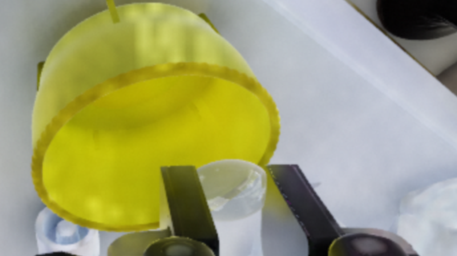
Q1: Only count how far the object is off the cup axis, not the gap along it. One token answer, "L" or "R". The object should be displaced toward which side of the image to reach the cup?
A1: L

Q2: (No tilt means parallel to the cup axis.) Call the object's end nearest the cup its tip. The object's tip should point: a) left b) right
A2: a

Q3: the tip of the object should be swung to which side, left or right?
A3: left

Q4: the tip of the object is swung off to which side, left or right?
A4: right
